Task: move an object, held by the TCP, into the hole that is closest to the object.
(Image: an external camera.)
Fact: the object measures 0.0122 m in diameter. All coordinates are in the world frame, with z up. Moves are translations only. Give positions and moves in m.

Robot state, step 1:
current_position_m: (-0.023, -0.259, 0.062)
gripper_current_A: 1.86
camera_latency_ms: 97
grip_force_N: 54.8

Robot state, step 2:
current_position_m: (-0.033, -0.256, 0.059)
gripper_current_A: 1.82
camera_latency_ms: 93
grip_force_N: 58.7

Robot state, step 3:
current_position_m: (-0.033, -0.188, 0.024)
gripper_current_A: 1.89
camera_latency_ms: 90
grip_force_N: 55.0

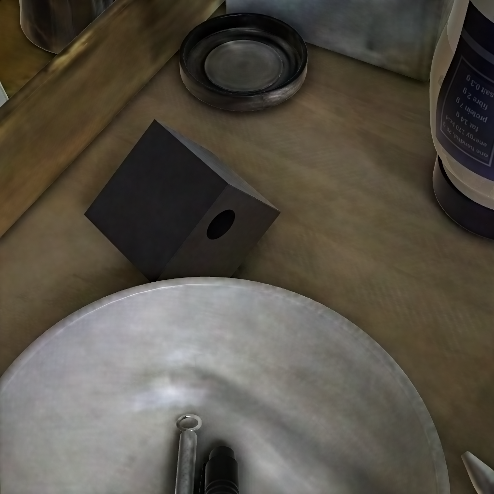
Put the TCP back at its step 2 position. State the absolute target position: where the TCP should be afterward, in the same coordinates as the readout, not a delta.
(-0.033, -0.256, 0.059)
